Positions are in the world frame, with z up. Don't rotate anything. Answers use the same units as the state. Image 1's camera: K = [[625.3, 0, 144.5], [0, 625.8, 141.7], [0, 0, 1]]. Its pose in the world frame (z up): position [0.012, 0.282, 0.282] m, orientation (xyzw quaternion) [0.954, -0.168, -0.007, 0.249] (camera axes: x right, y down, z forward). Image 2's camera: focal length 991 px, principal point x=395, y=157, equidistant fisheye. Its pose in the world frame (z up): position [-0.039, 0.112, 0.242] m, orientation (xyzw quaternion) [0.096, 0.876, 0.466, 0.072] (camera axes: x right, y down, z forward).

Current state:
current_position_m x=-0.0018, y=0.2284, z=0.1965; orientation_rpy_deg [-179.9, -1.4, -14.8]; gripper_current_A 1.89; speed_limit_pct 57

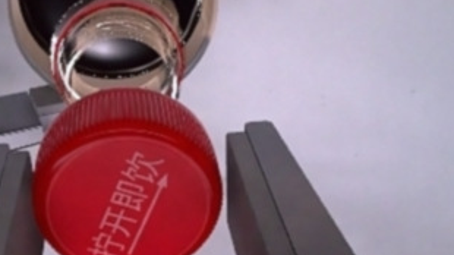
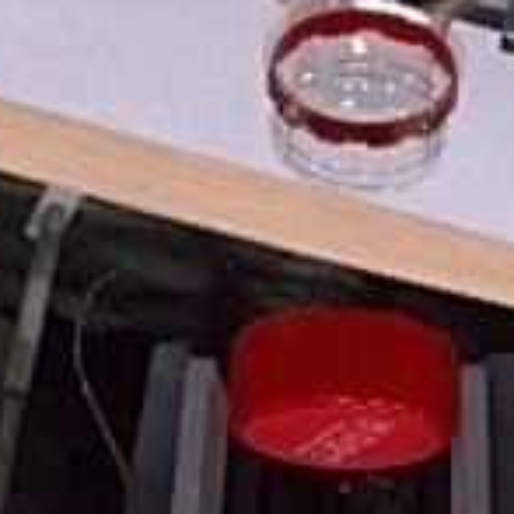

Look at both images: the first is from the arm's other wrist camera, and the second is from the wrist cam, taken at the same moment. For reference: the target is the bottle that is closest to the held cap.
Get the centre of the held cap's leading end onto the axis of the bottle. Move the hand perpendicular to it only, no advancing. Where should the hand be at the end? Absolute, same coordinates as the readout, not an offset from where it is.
x=-0.0014, y=0.2288, z=0.1965
